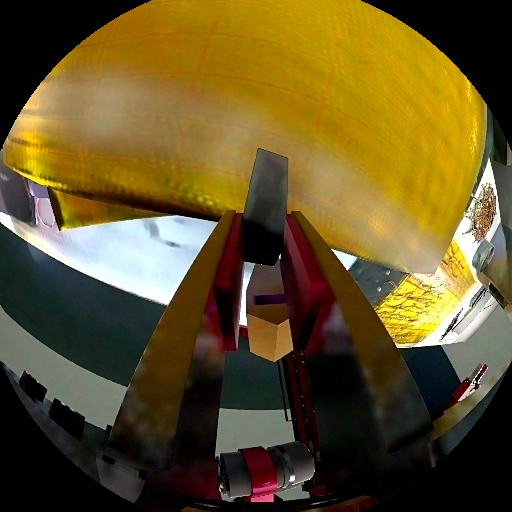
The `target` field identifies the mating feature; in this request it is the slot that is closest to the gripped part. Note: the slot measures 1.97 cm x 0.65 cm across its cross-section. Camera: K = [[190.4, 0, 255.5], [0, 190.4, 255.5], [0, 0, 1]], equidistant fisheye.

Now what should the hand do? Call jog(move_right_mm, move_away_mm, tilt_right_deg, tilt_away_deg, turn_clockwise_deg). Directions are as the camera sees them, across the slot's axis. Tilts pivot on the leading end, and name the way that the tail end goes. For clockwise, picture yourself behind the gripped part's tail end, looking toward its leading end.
jog(5.5, 8.2, -4, -5, -1)
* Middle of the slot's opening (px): (274,299)
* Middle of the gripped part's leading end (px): (262,264)
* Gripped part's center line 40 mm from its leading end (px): (269,159)
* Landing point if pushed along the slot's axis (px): (263,310)
